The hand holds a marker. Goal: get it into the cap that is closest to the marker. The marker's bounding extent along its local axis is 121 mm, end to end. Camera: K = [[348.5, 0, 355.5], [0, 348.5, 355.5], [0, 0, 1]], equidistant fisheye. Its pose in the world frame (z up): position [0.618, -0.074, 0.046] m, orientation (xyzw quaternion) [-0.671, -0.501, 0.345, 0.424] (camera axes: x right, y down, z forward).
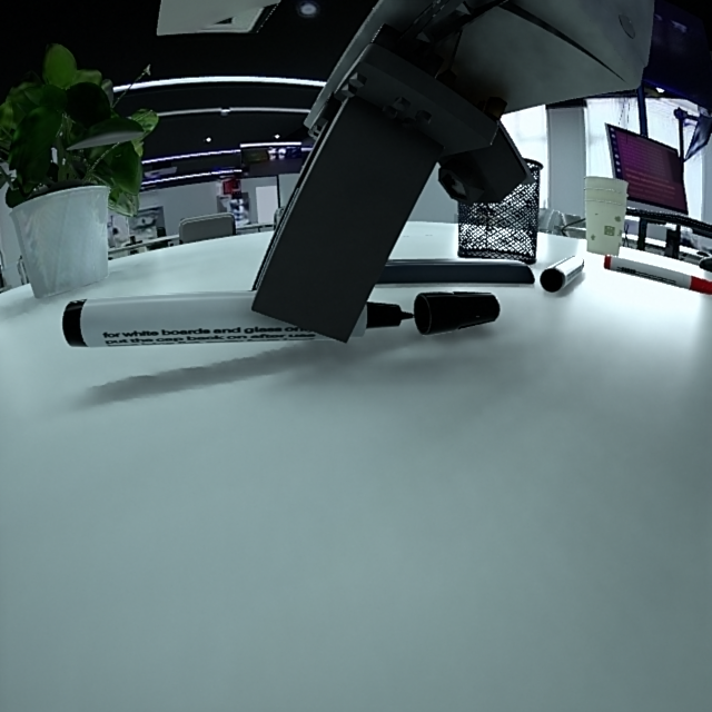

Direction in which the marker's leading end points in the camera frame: [0.96, -0.03, 0.29]
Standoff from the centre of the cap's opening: 3.9 mm
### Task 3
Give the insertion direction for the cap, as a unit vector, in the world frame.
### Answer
[0.00, 1.00, 0.00]
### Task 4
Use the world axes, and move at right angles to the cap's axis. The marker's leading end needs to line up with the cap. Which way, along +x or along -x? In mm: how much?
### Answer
-x, 0.3 mm
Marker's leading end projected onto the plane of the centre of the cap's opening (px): (422, 314)
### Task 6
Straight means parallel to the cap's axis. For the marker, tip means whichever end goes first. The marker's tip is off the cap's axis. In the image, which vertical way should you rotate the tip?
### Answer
Up
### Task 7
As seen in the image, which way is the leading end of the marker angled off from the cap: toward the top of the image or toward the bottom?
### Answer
bottom
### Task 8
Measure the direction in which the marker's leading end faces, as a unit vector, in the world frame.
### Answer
[-0.02, 0.99, -0.12]
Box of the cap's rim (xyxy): [414, 296, 430, 332]
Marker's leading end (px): (412, 315)
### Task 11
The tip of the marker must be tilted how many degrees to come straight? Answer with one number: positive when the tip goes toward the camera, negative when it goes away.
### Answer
+3°
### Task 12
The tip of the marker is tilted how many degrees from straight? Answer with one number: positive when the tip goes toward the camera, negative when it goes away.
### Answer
-3°
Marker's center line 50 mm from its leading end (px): (271, 315)
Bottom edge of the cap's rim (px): (423, 332)
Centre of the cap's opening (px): (421, 314)
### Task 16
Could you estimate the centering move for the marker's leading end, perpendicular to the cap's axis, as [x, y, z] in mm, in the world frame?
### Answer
[-0.3, 0.0, 0.0]
